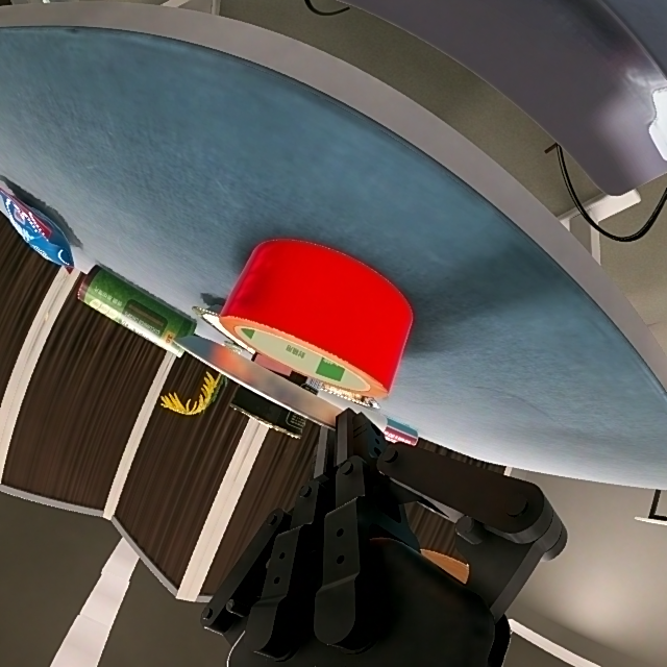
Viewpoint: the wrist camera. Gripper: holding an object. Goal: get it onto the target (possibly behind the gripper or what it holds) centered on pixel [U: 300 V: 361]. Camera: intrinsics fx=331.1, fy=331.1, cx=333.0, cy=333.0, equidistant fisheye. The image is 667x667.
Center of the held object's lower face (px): (282, 379)
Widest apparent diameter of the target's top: 185 px
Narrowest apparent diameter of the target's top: 31 px
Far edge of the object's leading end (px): (283, 382)
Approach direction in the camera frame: [0.38, -0.88, 0.27]
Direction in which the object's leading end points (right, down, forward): [0.45, -0.86, 0.22]
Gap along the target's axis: 10.9 mm
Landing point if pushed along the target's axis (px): (289, 364)

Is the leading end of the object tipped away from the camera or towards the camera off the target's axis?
Towards

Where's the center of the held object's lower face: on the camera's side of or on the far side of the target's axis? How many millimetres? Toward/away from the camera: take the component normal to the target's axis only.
Unclear from this view: somewhere between 19.0 mm to the far side and 35.0 mm to the far side. A closer look or another angle would help.

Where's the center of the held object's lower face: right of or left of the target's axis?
Left

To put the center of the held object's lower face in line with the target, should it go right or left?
Right
